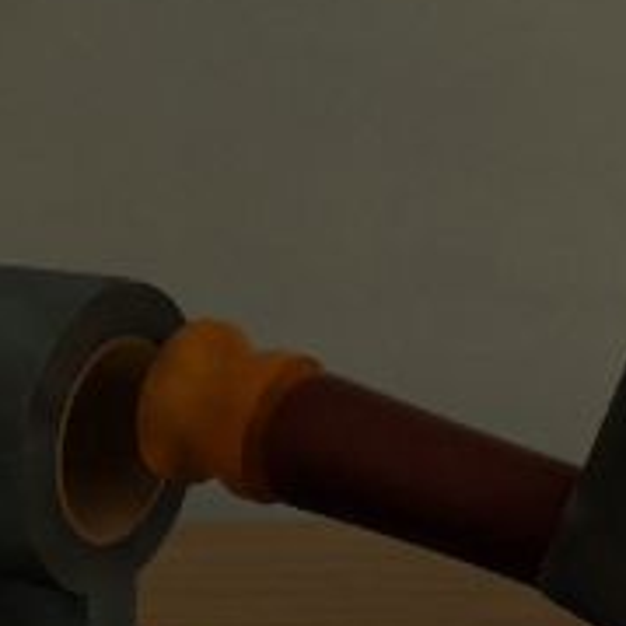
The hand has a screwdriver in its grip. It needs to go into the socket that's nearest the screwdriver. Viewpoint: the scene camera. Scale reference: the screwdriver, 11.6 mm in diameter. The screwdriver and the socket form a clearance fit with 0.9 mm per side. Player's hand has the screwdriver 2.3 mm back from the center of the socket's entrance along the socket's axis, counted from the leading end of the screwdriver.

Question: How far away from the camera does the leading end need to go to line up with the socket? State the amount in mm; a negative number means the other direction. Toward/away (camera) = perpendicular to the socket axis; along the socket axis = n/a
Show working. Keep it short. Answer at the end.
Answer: Leading end at [184, 396], socket at [120, 440]
Gap along the axis ≈ 2.3 mm
Pushed straight in, it lands at [157, 391]
Its miss has a component of 27.6 px away from the camera
Scale that way ≈ 7.65 px/mm
Offset = 27.6 / 7.65 = 3.6 mm
=> -3.6
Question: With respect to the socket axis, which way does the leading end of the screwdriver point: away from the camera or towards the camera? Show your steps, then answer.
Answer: If it were straight, the screwdriver would be seen about 59° from end-on
It's seen about 55° from end-on
Its back end leans 59 - 55 = 4° towards the camera, so its leading end points away from the camera
=> Away
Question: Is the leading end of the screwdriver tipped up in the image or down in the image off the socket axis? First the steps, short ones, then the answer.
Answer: Leading end at [184, 396]
20 mm back along its center line: [433, 481]
If it were straight, that would be at [452, 445]
The difference has a component of 39.6 px down in the image
At about 15.75 px/mm, that's 39.6 / 15.75 = 2.5 mm
Its back end leans asin(2.5 / 20) = 7° that way, so its leading end points up in the image
=> Up
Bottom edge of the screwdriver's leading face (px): [160, 475]
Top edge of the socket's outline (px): [138, 343]
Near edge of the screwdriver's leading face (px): [135, 385]
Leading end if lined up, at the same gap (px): [147, 445]
